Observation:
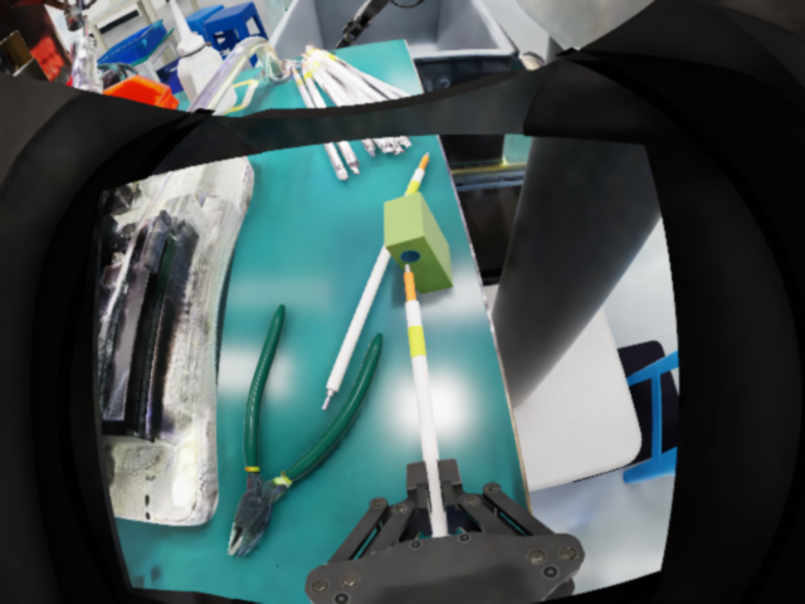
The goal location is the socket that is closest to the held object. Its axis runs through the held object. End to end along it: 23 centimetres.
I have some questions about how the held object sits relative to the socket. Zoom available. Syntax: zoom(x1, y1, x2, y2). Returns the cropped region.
zoom(330, 230, 460, 360)
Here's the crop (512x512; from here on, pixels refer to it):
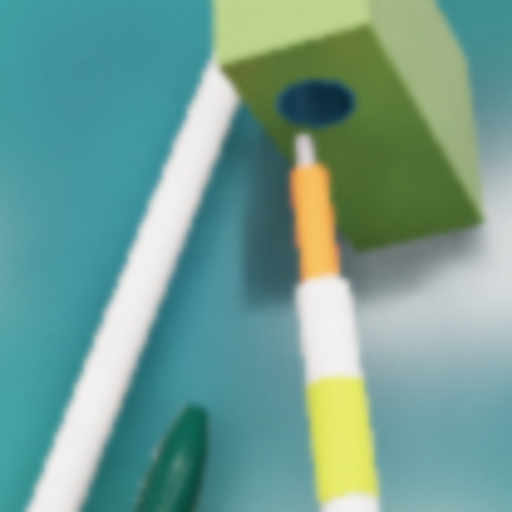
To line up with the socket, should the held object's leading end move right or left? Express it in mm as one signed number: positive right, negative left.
+2.1
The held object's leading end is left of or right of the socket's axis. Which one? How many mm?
Left, 2.1 mm
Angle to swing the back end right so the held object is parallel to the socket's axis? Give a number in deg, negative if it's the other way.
-4
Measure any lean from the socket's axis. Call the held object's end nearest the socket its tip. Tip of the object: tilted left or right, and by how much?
Left by 4°
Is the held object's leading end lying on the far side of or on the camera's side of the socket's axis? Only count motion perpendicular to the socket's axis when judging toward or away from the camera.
Far side
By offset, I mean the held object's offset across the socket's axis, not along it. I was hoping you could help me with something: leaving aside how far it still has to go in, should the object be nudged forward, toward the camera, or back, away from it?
forward
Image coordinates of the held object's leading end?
(303, 138)
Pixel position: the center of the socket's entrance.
(316, 103)
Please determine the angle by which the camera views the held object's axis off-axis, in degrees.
56 deg
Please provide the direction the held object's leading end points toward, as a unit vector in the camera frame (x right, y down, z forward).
[-0.10, -0.87, 0.48]
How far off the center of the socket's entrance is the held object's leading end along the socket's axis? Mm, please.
2.5 mm
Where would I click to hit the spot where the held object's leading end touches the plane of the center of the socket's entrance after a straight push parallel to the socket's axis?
(303, 124)
